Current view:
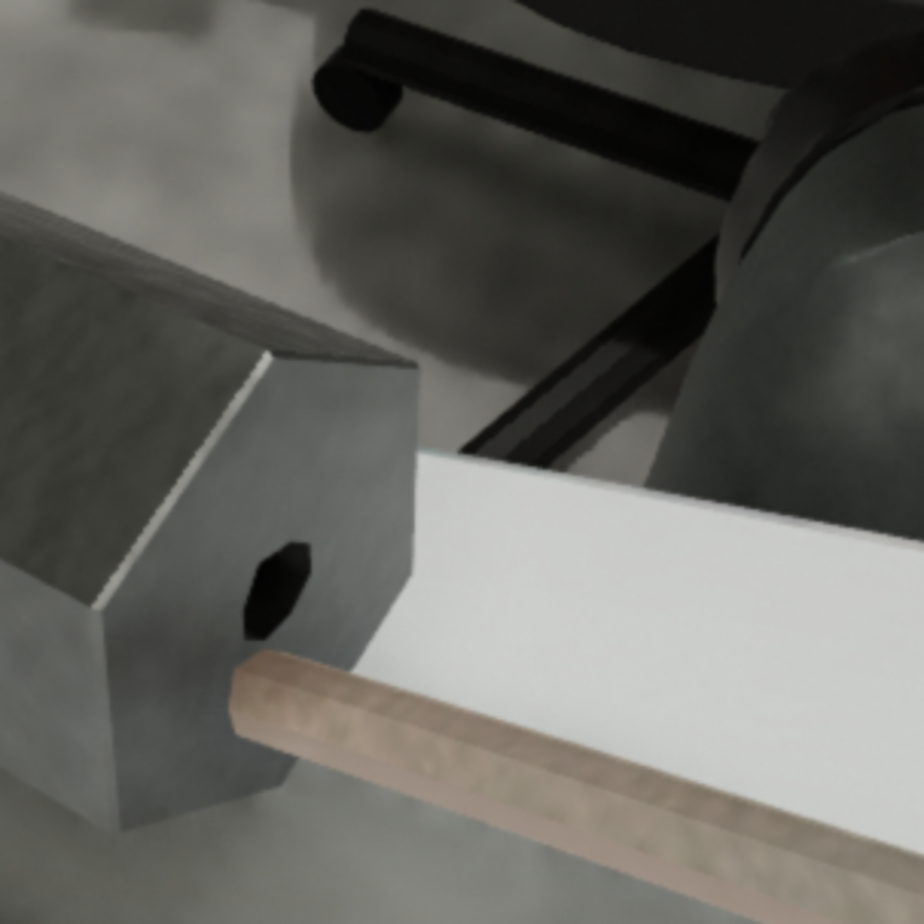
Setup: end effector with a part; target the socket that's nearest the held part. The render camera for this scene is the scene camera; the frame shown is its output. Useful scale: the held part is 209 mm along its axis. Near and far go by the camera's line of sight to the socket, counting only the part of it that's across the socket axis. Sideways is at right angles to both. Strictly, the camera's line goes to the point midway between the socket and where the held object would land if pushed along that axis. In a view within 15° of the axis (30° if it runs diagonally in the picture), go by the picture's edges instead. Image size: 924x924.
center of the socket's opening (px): (277, 589)
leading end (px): (257, 692)
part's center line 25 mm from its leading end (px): (528, 783)
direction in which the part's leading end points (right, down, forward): [-0.80, -0.14, 0.59]
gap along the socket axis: 3.4 mm
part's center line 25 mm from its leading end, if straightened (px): (537, 842)
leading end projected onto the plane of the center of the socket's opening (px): (222, 673)
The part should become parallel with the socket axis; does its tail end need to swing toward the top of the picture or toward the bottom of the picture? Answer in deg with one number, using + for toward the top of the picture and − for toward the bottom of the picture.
-8
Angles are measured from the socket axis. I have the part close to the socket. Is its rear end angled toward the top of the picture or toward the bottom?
Top
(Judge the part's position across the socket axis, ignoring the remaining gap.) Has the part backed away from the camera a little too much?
No
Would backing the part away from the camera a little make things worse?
No
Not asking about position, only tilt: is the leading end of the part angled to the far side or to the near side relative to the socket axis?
far side
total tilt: 14°
